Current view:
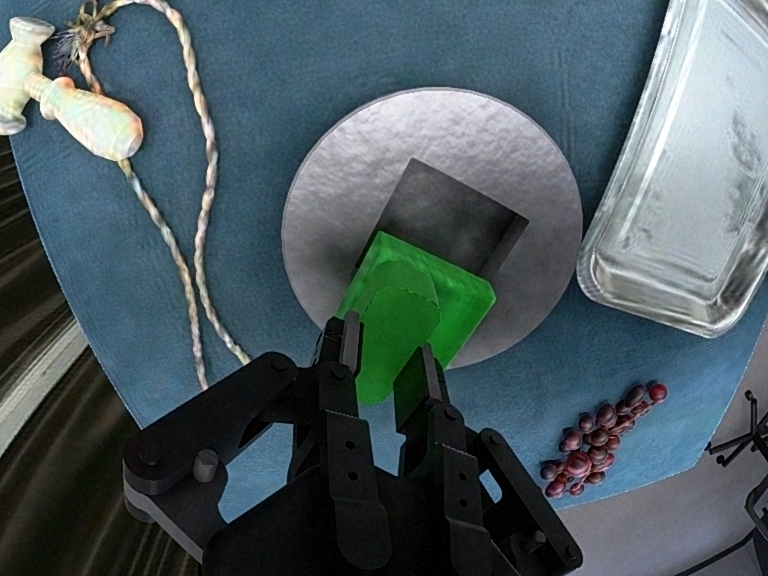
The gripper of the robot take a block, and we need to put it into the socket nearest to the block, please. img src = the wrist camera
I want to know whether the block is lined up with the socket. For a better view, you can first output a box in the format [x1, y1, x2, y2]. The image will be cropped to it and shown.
[300, 160, 690, 550]
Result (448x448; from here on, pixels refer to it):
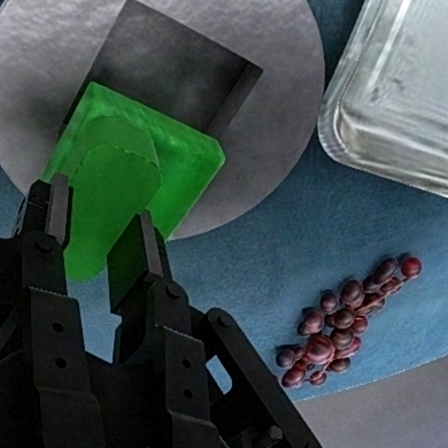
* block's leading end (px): (121, 169)
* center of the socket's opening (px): (160, 102)
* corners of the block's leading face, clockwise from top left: (91, 79), (217, 139), (145, 241), (30, 197)
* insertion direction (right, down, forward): [-0.02, -0.48, 0.88]
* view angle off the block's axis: 32 deg
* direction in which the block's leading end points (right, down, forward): [-0.01, -0.48, 0.88]
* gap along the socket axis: 1.9 mm
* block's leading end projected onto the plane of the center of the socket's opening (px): (121, 167)
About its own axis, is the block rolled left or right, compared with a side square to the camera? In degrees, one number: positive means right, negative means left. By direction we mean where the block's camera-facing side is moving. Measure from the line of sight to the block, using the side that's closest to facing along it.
+34
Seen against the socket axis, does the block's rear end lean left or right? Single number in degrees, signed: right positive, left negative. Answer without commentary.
0
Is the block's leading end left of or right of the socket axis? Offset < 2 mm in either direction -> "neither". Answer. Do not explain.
left
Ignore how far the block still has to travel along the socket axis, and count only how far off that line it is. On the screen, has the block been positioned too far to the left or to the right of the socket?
It has been positioned too far to the left.
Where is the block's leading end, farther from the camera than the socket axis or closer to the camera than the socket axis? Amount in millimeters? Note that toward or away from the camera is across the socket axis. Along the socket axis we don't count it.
farther, 27.4 mm
